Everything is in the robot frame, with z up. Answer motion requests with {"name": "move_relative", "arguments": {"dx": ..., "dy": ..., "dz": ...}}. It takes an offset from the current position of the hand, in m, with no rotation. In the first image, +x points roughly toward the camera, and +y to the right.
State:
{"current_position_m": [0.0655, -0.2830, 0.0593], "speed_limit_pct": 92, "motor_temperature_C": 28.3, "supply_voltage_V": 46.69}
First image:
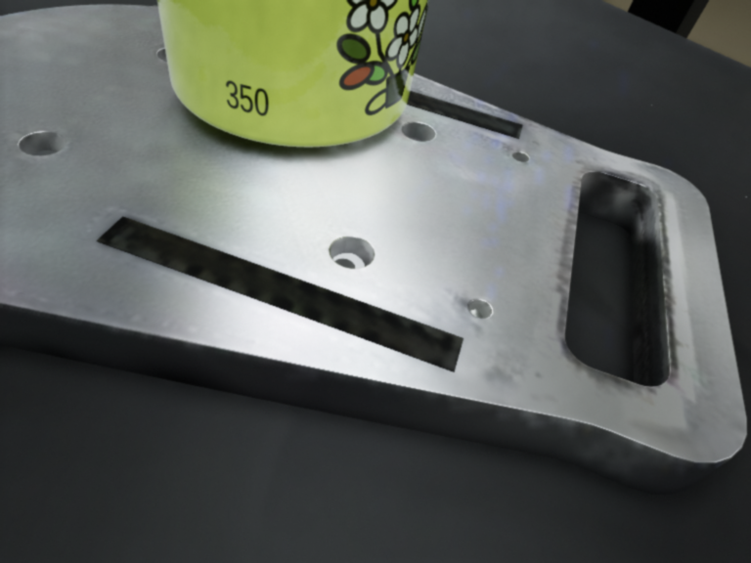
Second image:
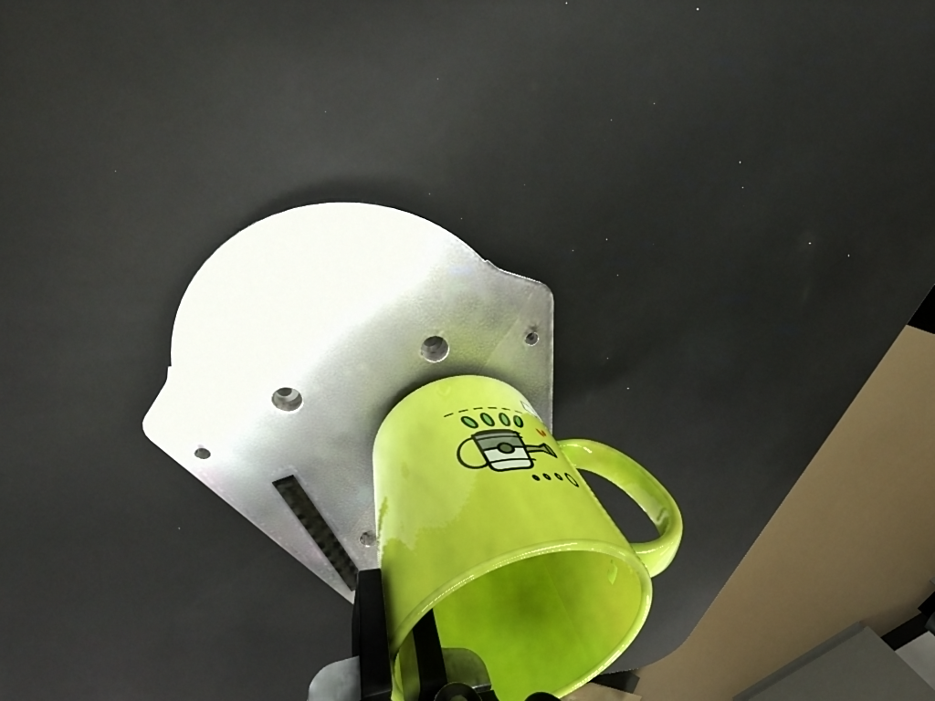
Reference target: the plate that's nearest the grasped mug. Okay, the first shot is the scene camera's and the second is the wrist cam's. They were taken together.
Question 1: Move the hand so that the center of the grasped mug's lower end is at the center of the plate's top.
{"name": "move_relative", "arguments": {"dx": 0.0326, "dy": 0.0015, "dz": -0.0058}}
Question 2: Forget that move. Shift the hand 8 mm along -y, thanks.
{"name": "move_relative", "arguments": {"dx": 0.0000, "dy": -0.0080, "dz": 0.0000}}
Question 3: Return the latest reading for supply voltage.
46.69 V
